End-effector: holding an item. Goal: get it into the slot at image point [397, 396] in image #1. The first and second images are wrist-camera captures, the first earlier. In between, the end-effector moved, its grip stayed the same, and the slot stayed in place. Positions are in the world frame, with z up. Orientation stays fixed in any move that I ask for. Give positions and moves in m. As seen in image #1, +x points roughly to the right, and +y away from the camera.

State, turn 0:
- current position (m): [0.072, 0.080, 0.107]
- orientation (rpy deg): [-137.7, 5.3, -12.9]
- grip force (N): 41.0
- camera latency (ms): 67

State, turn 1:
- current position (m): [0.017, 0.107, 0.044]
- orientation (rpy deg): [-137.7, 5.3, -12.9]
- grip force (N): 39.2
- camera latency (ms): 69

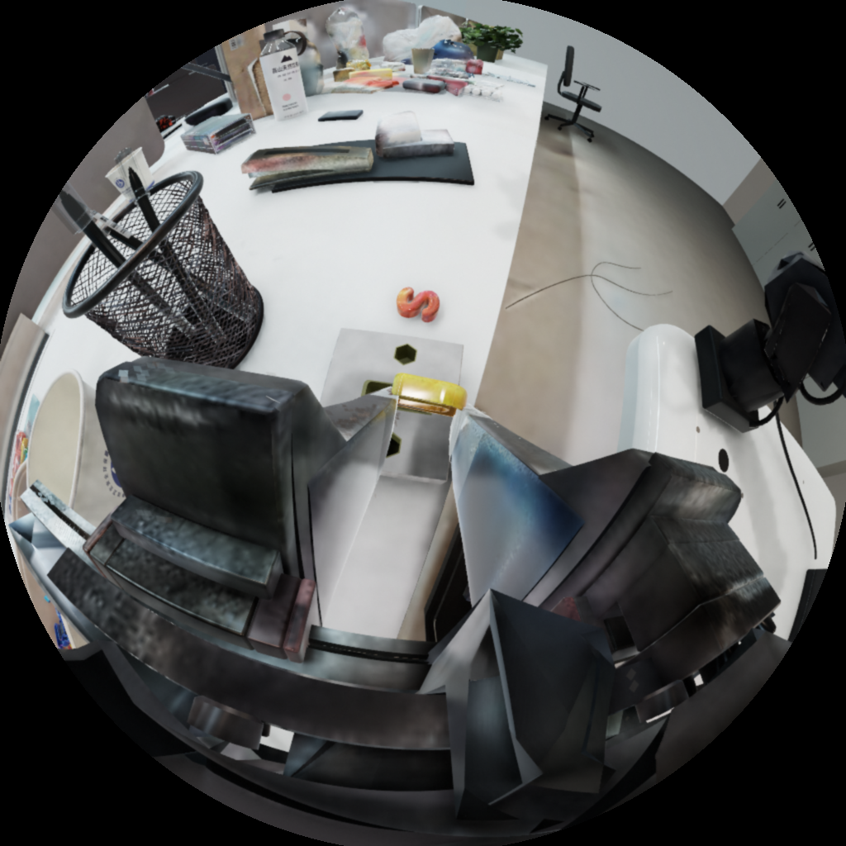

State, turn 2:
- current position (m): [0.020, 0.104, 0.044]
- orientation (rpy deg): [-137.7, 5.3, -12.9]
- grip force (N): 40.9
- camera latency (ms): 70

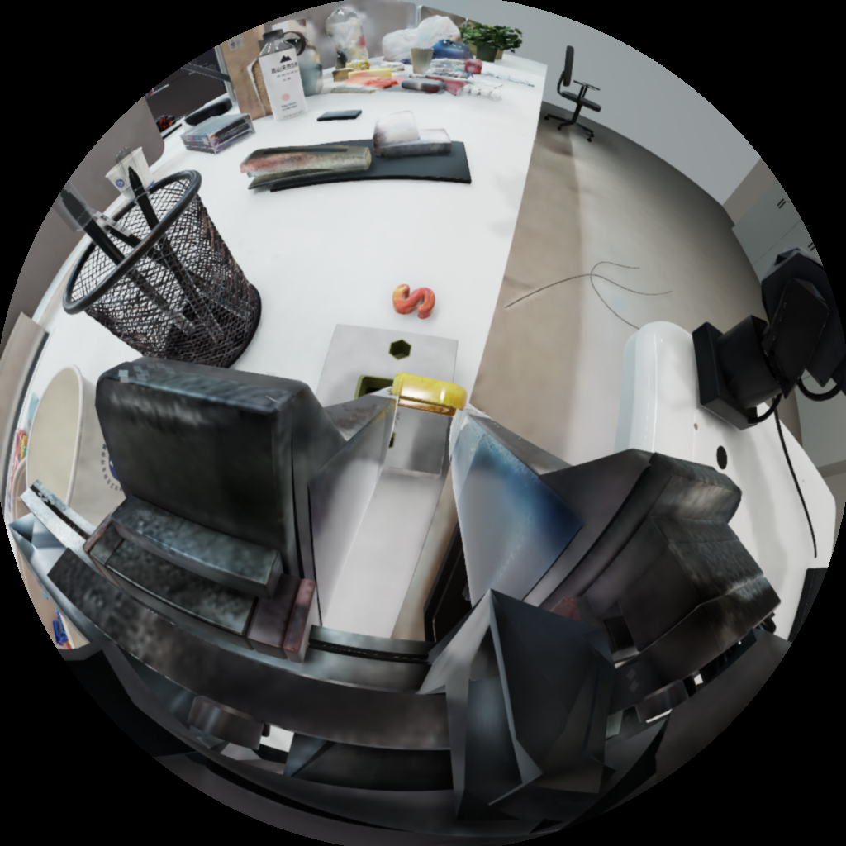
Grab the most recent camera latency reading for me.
70 ms
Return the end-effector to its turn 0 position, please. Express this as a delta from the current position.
[0.052, -0.024, 0.063]
